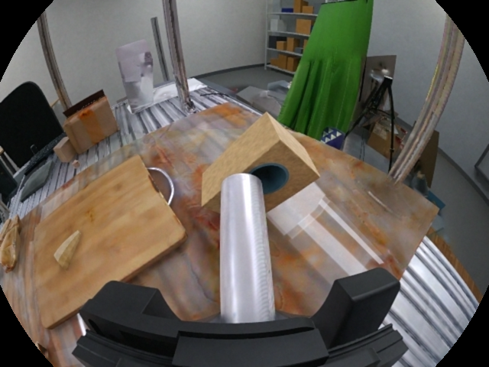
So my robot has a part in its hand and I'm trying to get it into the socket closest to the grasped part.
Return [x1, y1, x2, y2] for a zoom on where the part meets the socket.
[60, 80, 330, 350]
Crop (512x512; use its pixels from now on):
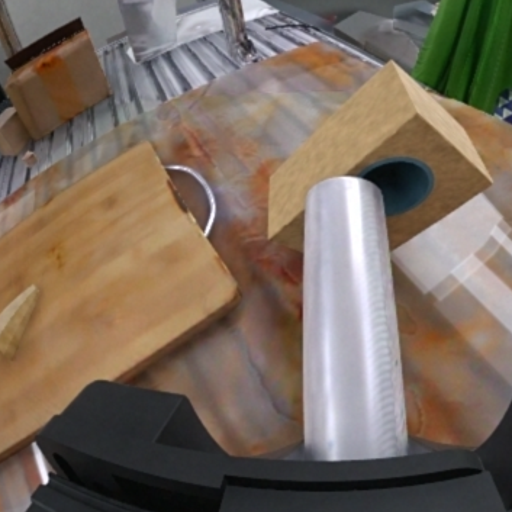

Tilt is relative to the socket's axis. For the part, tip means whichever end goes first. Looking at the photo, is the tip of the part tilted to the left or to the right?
To the right.

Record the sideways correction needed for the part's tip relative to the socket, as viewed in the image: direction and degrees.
Left, 6°

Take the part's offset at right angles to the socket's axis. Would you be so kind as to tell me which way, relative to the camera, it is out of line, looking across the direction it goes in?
Toward the camera

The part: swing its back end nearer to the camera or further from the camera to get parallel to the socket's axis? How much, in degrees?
5° nearer

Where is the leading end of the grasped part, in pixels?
[344, 199]

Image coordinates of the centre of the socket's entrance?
[392, 189]

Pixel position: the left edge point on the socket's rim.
[355, 197]

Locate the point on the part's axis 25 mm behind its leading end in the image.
[346, 240]

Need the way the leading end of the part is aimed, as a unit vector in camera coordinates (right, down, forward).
[-0.05, -0.81, 0.58]

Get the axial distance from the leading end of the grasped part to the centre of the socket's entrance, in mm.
3.9

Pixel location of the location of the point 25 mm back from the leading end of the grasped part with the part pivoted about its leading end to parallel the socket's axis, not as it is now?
[350, 237]

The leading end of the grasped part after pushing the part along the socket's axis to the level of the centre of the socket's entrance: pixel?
[343, 194]
